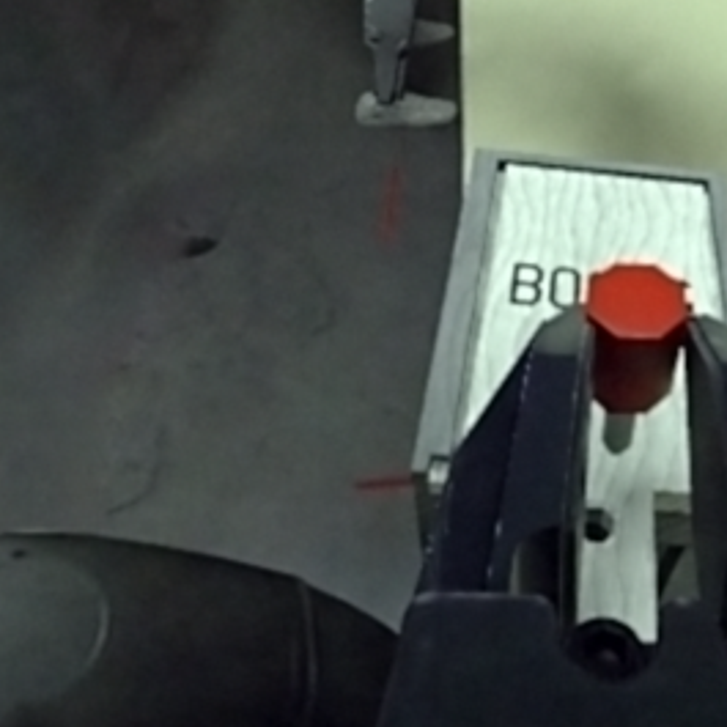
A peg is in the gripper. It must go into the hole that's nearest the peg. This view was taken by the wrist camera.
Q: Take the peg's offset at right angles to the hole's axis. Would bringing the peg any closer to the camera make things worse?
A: No

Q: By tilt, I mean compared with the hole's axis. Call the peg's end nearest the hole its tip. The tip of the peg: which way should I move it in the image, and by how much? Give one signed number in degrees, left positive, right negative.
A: 4°
